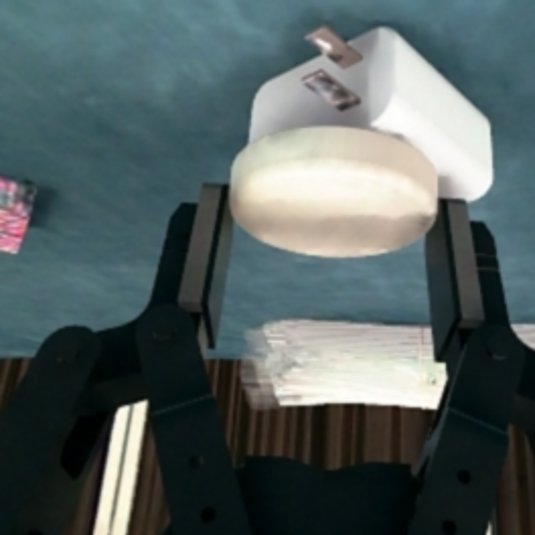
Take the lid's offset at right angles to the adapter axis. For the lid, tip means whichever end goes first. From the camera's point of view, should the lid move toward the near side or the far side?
Toward the far side.
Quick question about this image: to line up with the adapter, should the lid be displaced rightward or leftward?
It should be displaced rightward.
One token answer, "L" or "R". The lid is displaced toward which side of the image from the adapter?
L
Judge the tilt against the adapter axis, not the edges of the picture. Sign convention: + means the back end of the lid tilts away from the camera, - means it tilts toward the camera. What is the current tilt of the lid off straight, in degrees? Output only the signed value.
-2
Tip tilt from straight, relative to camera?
2° away from the camera.
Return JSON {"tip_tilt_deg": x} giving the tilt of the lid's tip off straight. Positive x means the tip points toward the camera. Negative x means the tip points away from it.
{"tip_tilt_deg": -2}
